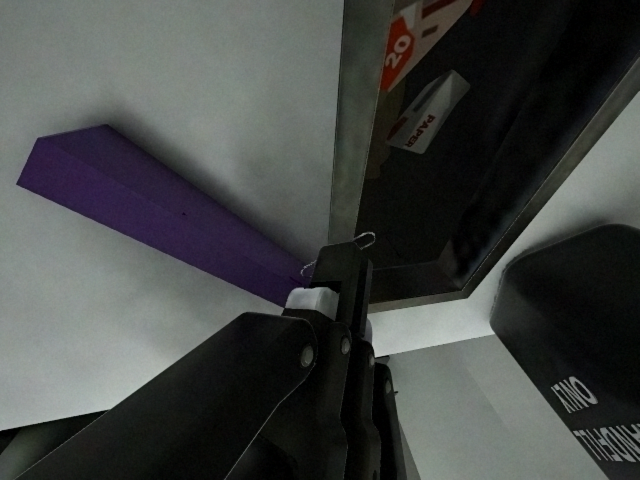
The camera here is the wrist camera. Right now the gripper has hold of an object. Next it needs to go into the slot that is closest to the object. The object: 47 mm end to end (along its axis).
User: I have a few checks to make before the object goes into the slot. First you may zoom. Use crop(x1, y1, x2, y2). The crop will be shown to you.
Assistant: crop(260, 240, 360, 340)
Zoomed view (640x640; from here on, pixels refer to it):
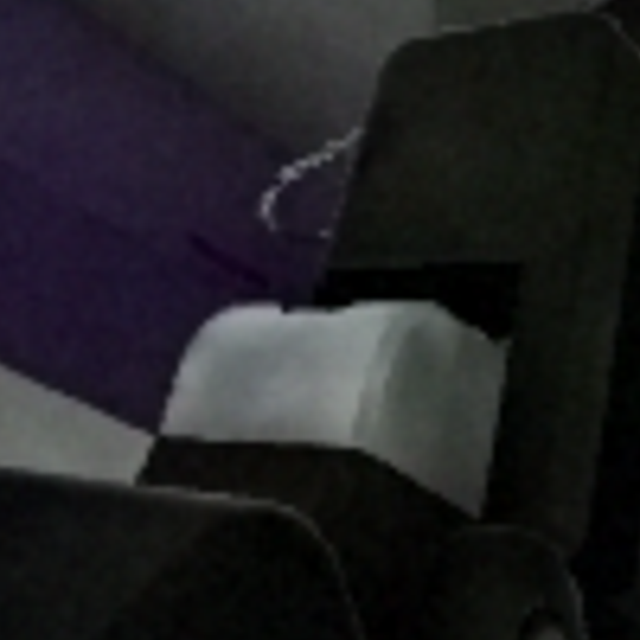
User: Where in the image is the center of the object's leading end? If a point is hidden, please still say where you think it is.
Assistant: [270, 230]
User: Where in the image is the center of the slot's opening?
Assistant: [232, 265]
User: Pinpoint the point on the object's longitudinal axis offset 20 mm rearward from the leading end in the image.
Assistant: [456, 129]
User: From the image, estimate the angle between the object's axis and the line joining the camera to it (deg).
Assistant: 64°
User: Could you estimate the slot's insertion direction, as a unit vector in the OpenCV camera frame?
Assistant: [-0.76, 0.58, 0.29]
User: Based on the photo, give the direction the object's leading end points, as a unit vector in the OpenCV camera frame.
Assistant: [-0.83, 0.49, 0.28]
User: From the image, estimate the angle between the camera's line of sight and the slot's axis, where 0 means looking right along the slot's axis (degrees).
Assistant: 60°
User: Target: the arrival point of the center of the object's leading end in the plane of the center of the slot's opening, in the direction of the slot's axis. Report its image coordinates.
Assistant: [218, 267]
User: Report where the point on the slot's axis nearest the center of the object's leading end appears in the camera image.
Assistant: [283, 229]
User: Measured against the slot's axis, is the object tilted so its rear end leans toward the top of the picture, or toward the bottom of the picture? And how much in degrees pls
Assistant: Down, 6°
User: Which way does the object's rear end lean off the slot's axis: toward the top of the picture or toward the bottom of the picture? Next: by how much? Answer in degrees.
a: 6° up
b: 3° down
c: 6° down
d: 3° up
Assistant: c
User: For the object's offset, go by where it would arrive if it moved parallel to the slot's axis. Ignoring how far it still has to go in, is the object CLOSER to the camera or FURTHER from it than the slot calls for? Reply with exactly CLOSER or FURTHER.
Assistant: CLOSER
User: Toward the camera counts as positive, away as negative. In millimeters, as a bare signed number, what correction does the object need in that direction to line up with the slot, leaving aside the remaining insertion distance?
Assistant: -2.3
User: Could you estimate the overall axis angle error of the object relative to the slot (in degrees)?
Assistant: 6°
